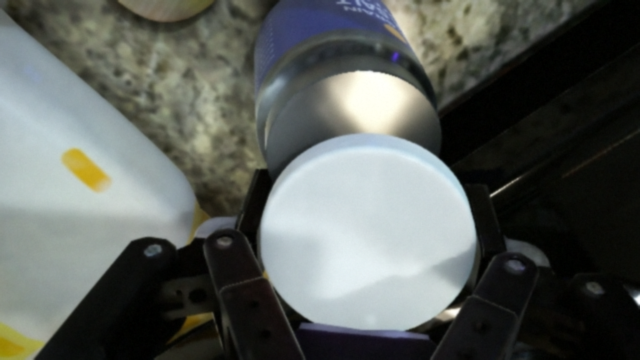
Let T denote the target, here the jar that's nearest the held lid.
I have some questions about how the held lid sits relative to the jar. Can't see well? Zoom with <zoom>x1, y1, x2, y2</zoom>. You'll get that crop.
<zoom>150, 0, 510, 360</zoom>
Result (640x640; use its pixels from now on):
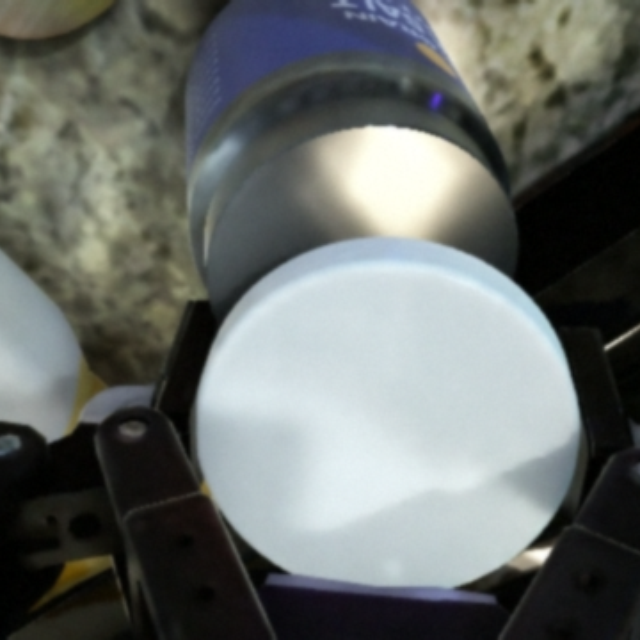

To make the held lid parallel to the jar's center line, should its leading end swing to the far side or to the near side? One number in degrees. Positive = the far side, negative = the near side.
-15

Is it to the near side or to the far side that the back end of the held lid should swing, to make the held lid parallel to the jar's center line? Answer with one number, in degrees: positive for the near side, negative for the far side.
-15

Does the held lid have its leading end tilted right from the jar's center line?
yes

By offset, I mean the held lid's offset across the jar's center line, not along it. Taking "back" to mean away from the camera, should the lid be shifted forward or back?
forward

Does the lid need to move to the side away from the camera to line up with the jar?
No
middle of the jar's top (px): (365, 273)
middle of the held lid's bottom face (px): (384, 411)
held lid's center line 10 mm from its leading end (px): (384, 441)
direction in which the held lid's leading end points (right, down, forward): [0.08, -0.41, 0.91]
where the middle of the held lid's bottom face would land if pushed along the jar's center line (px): (367, 348)
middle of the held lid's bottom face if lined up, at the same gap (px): (384, 332)
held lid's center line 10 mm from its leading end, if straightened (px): (395, 450)
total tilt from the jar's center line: 17°
